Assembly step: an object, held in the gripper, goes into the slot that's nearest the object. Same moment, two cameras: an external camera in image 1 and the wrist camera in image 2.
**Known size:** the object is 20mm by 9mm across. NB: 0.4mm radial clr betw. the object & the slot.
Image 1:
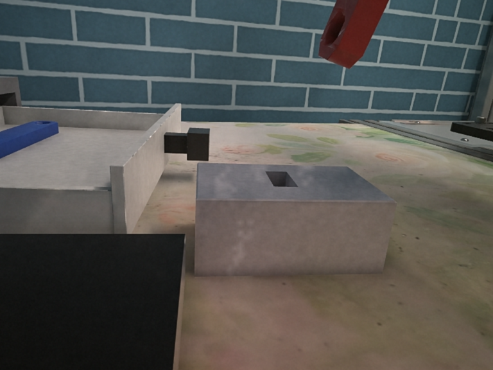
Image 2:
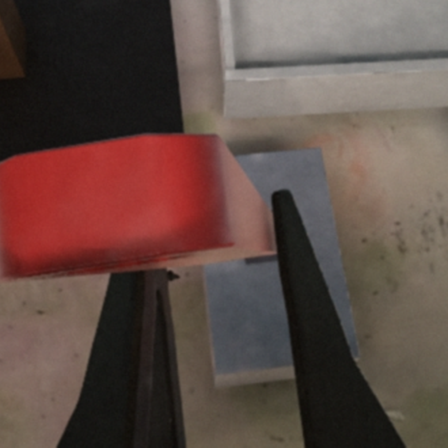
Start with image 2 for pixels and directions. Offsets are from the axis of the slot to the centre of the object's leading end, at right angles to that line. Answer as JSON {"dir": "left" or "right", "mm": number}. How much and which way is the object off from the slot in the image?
{"dir": "left", "mm": 9.2}
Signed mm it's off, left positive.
9.2 mm
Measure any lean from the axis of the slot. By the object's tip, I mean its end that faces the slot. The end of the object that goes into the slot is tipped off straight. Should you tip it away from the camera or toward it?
toward
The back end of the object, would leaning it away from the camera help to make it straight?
Yes
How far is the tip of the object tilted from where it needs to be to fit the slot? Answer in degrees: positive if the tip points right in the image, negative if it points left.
+3°
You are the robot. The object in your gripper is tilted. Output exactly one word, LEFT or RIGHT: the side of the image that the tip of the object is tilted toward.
RIGHT
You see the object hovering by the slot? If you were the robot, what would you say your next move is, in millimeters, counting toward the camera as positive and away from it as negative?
-15.2 mm
